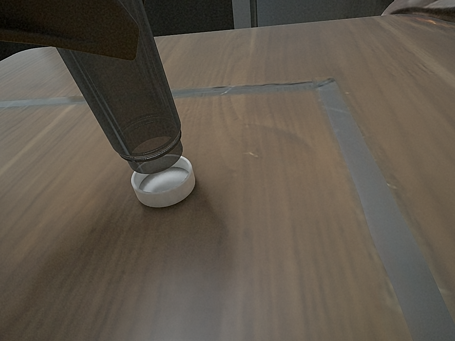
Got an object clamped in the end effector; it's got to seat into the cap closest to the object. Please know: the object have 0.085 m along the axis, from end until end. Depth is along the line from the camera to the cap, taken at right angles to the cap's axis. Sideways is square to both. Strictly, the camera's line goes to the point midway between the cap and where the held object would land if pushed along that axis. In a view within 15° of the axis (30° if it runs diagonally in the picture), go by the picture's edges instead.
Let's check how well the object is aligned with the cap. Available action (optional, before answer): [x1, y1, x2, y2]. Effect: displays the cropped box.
[50, 10, 280, 240]
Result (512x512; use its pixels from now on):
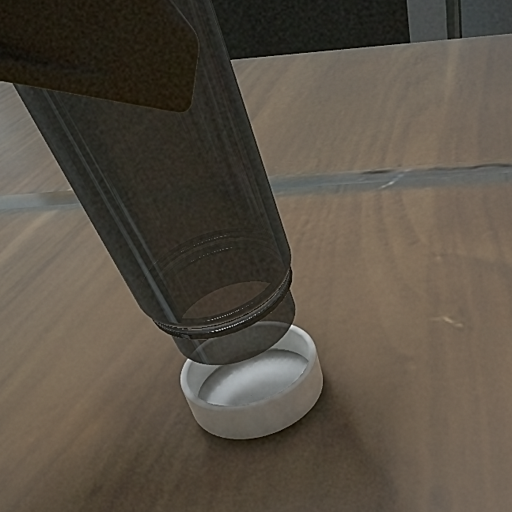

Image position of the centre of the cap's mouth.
[248, 361]

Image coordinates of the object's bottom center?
[235, 320]

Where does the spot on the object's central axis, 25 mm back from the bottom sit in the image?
[199, 237]

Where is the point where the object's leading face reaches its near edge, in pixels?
[249, 358]

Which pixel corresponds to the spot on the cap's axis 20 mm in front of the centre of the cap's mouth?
[226, 298]

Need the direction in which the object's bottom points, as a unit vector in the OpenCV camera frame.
[0.14, 0.69, 0.71]

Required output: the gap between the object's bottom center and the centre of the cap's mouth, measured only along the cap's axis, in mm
13.2

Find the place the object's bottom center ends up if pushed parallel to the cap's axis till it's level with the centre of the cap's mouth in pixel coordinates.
[249, 361]

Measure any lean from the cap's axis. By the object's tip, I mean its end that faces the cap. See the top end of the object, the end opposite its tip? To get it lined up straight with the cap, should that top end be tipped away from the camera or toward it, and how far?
Away from the camera, 5 degrees.

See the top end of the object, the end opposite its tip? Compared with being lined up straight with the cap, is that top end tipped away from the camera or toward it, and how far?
Toward the camera, 5 degrees.

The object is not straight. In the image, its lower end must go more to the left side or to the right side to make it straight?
left

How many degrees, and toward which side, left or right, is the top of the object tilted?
4 degrees, left

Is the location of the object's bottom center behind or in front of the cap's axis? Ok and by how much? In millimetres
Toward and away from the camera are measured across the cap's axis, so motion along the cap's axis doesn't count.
0.2 mm in front

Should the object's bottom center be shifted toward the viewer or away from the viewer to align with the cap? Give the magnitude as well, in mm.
0.2 mm away
